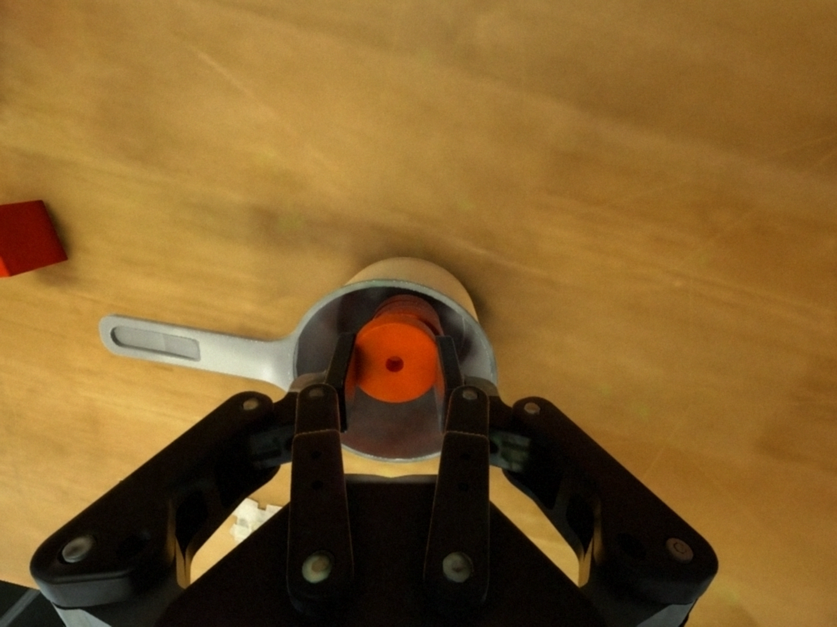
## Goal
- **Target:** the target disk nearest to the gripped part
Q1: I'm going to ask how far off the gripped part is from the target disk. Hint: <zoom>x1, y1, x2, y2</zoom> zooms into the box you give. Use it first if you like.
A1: <zoom>310, 230, 500, 420</zoom>
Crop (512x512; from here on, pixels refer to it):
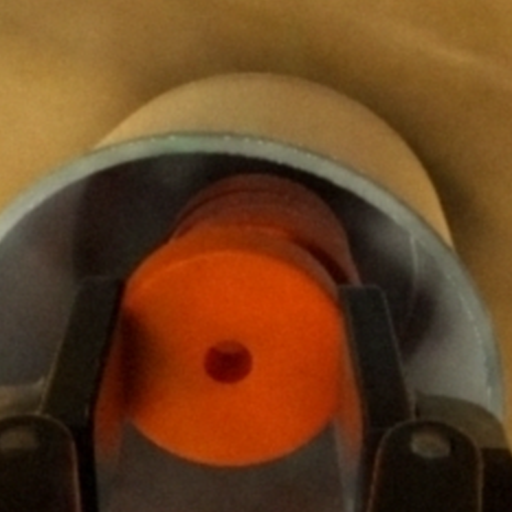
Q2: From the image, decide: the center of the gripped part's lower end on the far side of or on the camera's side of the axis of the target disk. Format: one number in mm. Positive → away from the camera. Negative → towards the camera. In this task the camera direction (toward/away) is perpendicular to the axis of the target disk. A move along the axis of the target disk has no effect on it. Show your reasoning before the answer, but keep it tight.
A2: Leading end at (231, 333), target disk at (255, 324)
Gap along the axis ≈ 15.0 mm
Pushed straight on, it lands at (243, 291)
Its miss has a component of 28.4 px towards the camera
Scale that way ≈ 5.17 px/mm
Offset = 28.4 / 5.17 = 5.5 mm
Answer: -5.5
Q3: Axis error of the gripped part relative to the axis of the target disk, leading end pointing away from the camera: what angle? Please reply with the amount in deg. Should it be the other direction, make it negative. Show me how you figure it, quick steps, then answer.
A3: Leading end at (231, 333)
10 mm back along its center line: (230, 364)
If it were straight, that would be at (222, 364)
The difference has a component of 2.1 px towards the camera
At about 5.8 px/mm, that's 2.1 / 5.8 = 0.4 mm
Its back end leans asin(0.4 / 10) = 2° that way, so its leading end points away from the camera
Answer: 2
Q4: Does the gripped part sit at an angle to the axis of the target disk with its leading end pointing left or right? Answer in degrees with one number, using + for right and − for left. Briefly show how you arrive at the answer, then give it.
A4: Leading end at (231, 333)
10 mm back along its center line: (230, 364)
If it were straight, that would be at (222, 364)
The difference has a component of 7.4 px right
At about 6.66 px/mm, that's 7.4 / 6.66 = 1.1 mm
Its back end leans asin(1.1 / 10) = 6° that way, so its leading end points left
Answer: -6
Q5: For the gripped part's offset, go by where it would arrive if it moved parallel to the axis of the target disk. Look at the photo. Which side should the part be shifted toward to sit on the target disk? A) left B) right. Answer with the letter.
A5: B
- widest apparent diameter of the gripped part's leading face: 232 px
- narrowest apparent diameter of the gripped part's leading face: 206 px
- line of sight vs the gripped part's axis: 28 degrees
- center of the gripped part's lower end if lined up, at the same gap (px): (244, 367)
